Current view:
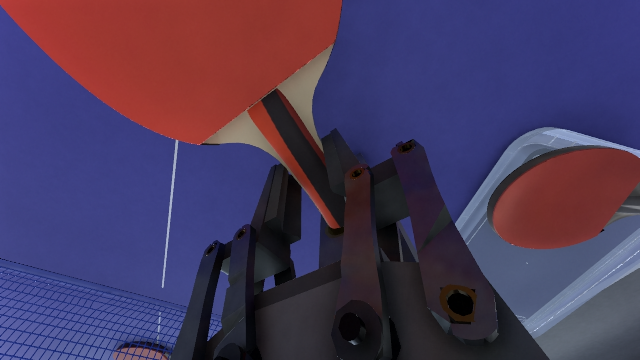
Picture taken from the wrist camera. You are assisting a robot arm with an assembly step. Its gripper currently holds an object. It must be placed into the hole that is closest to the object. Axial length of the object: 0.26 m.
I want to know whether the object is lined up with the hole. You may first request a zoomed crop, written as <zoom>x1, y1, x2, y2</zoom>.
<zoom>210, 50, 440, 280</zoom>
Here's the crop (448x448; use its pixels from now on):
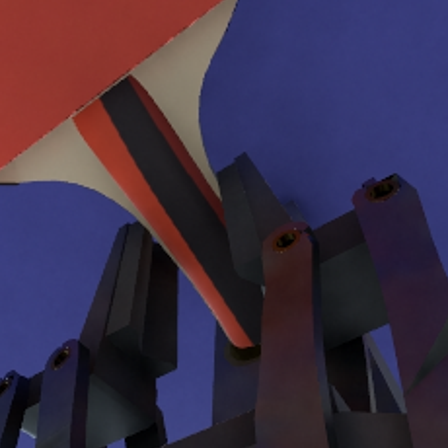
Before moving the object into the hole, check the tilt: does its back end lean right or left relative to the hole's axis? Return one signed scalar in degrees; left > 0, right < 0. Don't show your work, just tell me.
-1
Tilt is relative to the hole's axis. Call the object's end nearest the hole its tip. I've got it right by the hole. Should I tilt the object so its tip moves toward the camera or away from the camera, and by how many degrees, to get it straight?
Tip toward the camera, 4°
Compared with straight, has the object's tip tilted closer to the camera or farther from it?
Farther from the camera.
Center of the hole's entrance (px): [266, 330]
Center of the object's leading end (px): [266, 320]
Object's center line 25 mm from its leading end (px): [235, 277]
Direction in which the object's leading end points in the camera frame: [0.54, 0.73, 0.41]
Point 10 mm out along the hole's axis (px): [253, 314]
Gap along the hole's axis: 4.8 mm
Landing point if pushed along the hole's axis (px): [272, 328]
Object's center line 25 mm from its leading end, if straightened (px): [233, 276]
